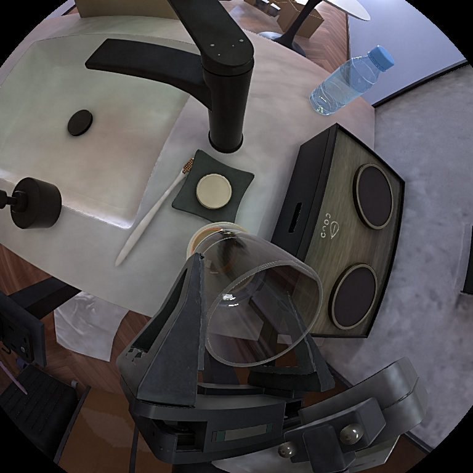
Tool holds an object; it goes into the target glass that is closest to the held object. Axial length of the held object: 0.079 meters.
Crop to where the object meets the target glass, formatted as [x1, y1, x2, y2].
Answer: [140, 190, 300, 350]
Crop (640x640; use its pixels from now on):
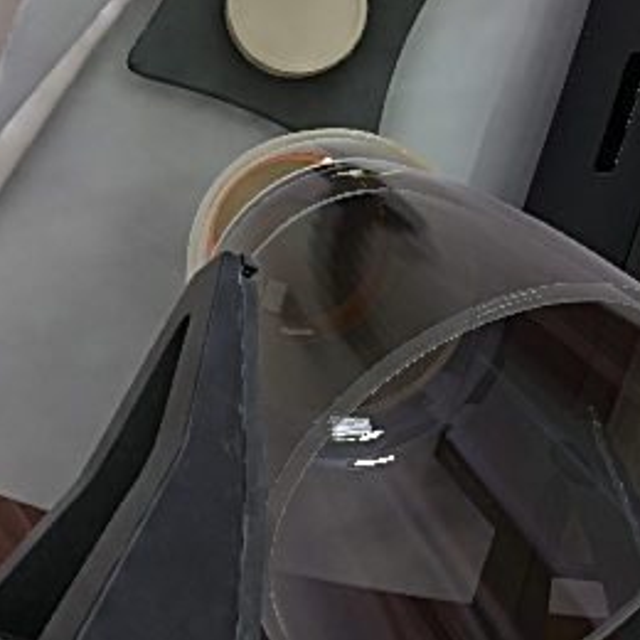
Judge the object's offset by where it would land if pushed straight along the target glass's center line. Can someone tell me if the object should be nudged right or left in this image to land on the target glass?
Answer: It should be nudged right.
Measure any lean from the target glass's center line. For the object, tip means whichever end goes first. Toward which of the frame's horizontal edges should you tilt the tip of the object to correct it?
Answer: Toward the bottom edge
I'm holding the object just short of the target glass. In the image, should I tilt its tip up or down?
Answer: Down
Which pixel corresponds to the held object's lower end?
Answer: (345, 299)
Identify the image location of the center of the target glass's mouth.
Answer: (336, 279)
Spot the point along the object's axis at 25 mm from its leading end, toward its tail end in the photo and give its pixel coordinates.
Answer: (384, 353)
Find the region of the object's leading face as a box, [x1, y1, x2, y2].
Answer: [199, 157, 477, 424]
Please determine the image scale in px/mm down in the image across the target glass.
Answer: 4.1
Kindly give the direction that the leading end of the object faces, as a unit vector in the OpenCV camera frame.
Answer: [-0.34, -0.27, 0.90]
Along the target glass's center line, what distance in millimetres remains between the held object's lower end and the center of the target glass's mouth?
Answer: Hard to tell from nearly end-on: roughly 9 to 30 mm. A side view would settle it.
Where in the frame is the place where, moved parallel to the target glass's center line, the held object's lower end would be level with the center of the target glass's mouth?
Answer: (327, 281)
